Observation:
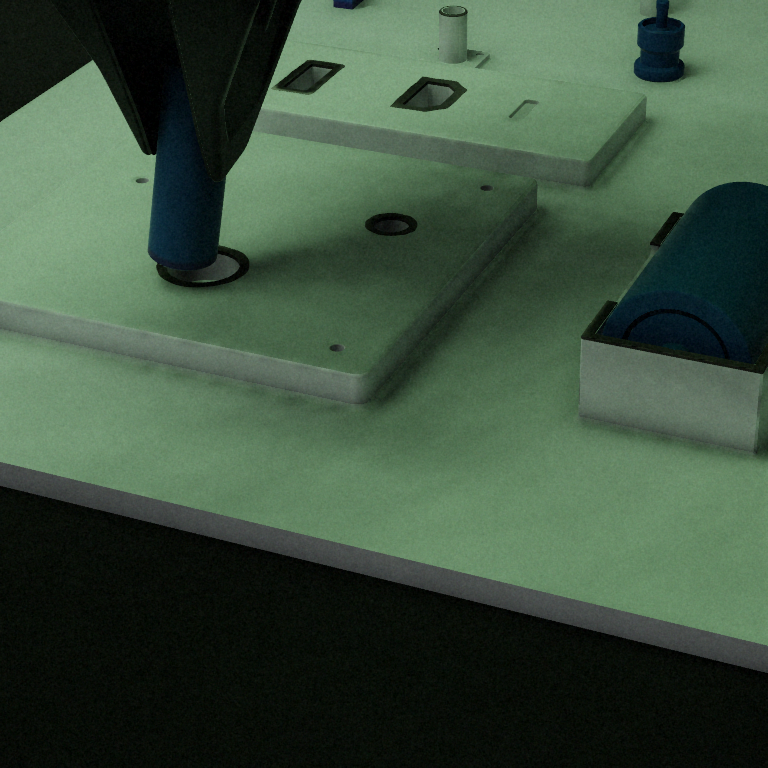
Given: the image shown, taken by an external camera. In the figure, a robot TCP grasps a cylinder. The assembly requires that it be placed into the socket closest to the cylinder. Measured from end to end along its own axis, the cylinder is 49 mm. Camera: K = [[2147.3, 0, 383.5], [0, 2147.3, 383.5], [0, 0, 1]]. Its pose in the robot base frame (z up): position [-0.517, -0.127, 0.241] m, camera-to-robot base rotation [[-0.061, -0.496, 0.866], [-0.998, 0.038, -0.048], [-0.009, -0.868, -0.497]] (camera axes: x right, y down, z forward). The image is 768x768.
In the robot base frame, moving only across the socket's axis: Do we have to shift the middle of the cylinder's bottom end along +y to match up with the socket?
no

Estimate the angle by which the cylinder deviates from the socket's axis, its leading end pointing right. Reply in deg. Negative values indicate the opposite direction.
-8

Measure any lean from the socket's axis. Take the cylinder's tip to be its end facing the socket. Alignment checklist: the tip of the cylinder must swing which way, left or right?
right

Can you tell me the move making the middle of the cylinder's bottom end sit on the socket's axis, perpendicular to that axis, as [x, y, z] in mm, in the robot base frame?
[6.5, -4.4, 0.0]

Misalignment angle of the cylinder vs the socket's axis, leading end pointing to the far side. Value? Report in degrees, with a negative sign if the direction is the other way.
4

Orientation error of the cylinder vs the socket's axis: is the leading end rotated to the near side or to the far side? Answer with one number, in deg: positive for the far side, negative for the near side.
4

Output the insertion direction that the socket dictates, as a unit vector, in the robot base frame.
[0.00, 0.00, -1.00]

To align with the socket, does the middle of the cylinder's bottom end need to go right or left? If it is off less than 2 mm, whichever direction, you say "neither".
right

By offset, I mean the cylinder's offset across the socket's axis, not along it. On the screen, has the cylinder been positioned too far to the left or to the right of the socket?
It has been positioned too far to the left.

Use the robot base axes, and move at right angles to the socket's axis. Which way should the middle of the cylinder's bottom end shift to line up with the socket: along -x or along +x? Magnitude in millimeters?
+x, 6.5 mm

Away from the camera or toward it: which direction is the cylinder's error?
Toward the camera.

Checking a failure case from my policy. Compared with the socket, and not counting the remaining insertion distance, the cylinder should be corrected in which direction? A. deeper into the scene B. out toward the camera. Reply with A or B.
A

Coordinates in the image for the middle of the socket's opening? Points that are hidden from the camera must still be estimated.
(203, 265)

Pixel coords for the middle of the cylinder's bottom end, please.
(182, 254)

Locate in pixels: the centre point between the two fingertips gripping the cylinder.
(193, 147)

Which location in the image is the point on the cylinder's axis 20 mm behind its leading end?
(190, 177)

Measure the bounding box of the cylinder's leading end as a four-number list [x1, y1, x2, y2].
[147, 236, 216, 272]

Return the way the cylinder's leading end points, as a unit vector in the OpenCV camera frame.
[-0.14, 0.83, 0.54]

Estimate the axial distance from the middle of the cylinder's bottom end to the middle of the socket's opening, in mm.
6.4 mm

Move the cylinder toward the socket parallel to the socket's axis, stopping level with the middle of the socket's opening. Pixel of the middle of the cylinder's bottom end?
(183, 279)

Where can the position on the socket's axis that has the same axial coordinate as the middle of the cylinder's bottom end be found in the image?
(201, 241)

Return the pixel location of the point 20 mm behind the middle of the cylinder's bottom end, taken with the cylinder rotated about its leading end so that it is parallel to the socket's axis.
(177, 174)

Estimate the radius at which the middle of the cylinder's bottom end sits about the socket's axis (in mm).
7.9 mm
